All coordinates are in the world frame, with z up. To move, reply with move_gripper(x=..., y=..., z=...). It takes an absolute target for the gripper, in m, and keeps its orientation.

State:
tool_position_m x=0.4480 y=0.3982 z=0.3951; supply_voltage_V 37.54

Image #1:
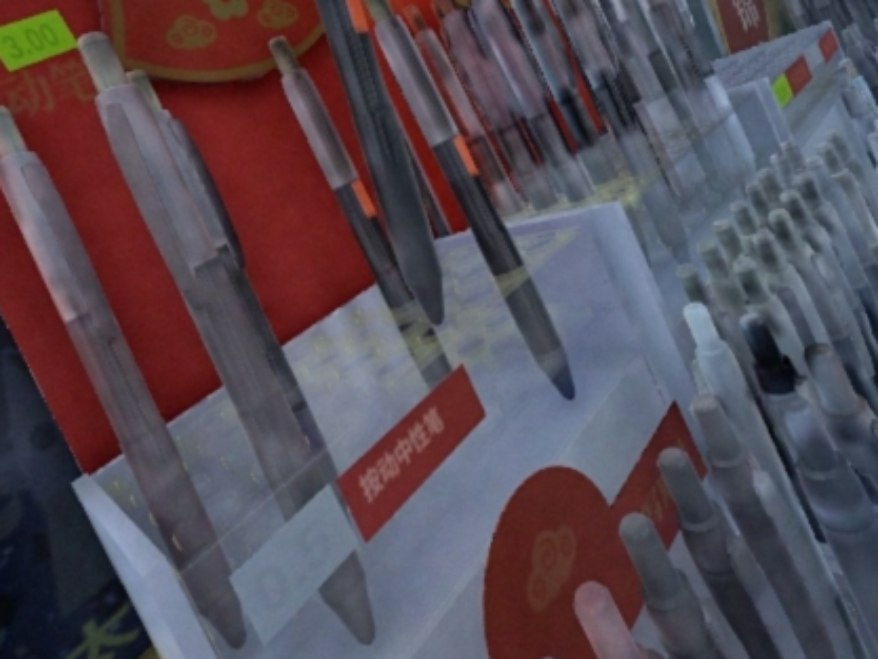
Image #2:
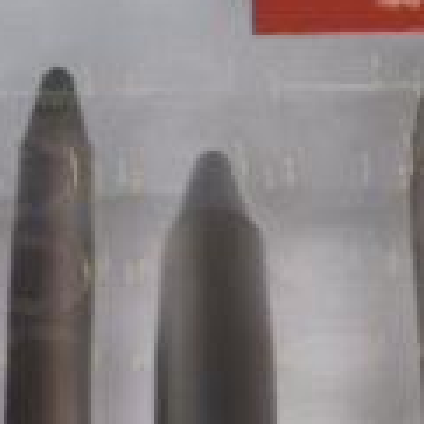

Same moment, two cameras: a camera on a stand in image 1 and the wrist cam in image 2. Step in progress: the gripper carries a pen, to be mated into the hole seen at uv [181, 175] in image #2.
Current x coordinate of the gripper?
0.4480
